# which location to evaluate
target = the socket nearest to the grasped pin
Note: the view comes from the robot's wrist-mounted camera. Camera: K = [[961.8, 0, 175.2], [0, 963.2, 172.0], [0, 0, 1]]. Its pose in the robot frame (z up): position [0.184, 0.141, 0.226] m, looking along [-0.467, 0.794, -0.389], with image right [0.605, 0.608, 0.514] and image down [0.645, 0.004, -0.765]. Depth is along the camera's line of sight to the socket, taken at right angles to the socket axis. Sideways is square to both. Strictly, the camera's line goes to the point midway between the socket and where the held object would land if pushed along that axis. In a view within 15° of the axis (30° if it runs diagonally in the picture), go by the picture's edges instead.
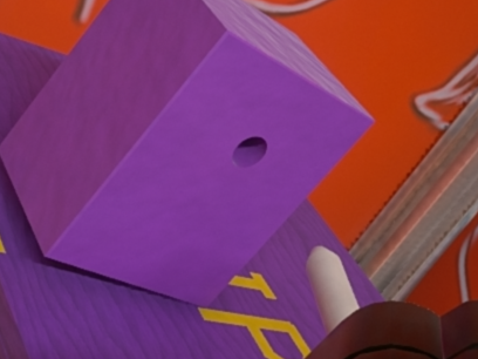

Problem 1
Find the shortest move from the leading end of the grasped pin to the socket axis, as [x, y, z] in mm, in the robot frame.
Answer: [-1.9, -5.9, 4.2]
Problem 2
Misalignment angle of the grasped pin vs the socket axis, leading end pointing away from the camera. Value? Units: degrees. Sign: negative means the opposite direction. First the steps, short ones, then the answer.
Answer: If it were straight, the grasped pin would be seen about 55° from end-on
It's seen about 33° from end-on
Its tail end leans 55 - 33 = 22° toward the camera, so its leading end points away from the camera
Answer: 22
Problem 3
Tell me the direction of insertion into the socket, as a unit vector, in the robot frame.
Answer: [-0.95, 0.31, 0.00]
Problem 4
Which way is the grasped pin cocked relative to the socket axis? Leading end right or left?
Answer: right
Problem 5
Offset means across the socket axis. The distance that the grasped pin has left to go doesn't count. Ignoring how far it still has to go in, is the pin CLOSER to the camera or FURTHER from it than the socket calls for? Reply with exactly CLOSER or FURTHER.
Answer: FURTHER
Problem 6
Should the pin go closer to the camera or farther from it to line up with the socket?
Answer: Closer
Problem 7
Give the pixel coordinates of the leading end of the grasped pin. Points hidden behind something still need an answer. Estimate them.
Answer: (318, 252)
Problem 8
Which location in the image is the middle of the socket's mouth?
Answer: (249, 152)
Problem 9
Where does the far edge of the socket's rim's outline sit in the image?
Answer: (257, 162)
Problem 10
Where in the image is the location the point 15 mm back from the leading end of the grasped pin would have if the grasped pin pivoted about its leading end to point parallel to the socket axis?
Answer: (352, 298)
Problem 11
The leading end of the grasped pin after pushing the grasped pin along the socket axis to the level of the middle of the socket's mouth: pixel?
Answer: (258, 170)
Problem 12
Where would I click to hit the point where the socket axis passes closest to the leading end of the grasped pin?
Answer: (310, 234)
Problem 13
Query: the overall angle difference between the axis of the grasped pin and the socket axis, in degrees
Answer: 25 deg
